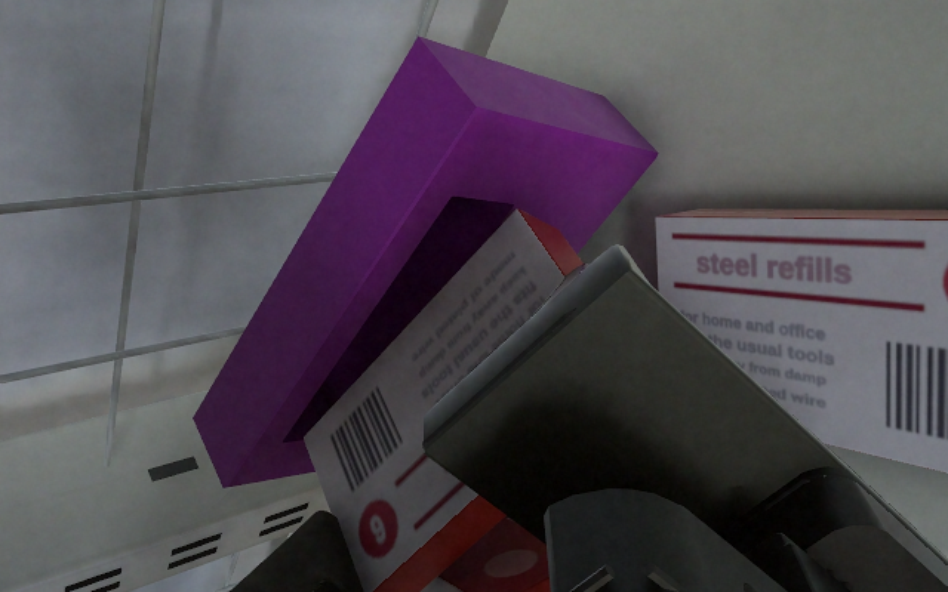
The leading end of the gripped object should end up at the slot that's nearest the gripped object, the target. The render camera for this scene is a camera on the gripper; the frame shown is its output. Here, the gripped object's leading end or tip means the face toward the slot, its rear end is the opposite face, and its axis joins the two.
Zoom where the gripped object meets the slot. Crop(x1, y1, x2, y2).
crop(150, 22, 720, 592)
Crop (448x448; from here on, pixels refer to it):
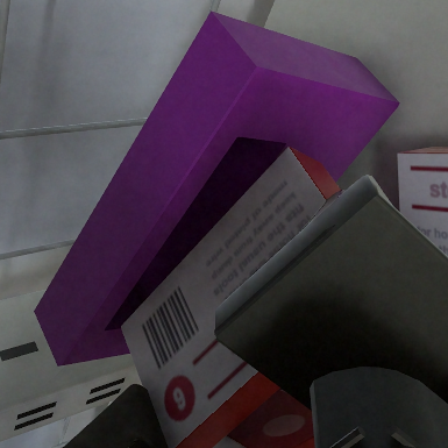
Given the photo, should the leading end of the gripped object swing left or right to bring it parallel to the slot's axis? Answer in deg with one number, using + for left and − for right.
4
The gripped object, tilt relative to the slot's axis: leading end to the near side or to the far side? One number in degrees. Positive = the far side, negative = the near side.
7
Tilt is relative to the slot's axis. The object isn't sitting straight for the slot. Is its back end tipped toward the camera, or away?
Toward
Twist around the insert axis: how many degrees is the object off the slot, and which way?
10°, clockwise
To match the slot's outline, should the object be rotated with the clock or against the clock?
against
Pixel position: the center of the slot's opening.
(189, 243)
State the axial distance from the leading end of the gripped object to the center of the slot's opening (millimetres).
5
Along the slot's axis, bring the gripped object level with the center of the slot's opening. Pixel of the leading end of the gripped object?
(207, 233)
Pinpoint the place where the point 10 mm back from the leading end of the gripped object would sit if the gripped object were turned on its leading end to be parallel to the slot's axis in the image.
(236, 278)
